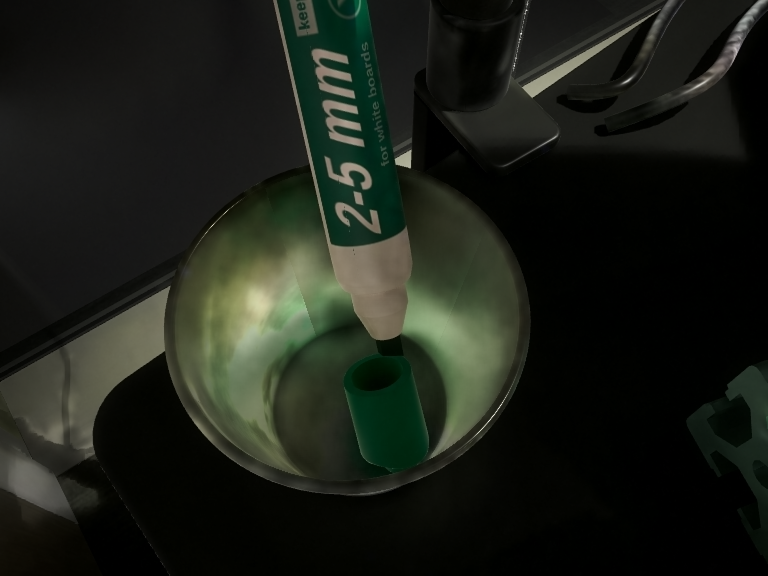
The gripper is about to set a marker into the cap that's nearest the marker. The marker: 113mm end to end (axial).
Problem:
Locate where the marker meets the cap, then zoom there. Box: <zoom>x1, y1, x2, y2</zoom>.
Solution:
<zoom>320, 250, 510, 440</zoom>
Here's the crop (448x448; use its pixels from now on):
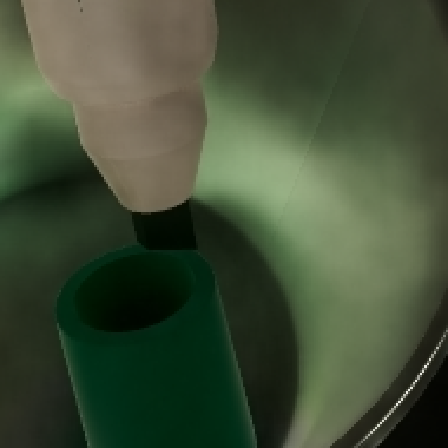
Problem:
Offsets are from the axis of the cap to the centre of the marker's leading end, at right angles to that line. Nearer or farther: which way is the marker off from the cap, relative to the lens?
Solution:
Nearer
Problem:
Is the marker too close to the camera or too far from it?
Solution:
Too close
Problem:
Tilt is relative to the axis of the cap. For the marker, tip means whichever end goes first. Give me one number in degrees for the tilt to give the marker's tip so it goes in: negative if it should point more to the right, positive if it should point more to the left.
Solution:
-3°
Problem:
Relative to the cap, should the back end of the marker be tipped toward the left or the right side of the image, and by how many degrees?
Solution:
Toward the left side, 3 degrees
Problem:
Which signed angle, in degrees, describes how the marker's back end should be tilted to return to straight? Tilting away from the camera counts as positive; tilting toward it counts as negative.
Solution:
-6°
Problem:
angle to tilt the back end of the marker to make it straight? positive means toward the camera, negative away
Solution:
+6°
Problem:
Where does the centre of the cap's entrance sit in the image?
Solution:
[134, 291]
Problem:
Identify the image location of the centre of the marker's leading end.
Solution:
[174, 251]
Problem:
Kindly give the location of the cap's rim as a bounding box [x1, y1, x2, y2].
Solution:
[73, 253, 194, 332]
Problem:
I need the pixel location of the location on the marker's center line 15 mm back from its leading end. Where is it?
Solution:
[147, 112]
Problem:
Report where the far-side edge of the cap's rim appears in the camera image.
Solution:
[125, 256]
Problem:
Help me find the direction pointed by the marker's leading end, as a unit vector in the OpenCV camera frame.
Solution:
[0.18, 0.90, 0.40]
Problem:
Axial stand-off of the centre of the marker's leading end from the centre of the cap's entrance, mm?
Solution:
5.6 mm
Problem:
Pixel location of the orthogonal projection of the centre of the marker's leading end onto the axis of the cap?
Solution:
[121, 246]
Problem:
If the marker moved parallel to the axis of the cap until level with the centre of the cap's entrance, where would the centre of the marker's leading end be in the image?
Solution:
[187, 297]
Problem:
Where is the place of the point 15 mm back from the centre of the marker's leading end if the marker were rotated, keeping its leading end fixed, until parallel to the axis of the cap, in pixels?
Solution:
[140, 121]
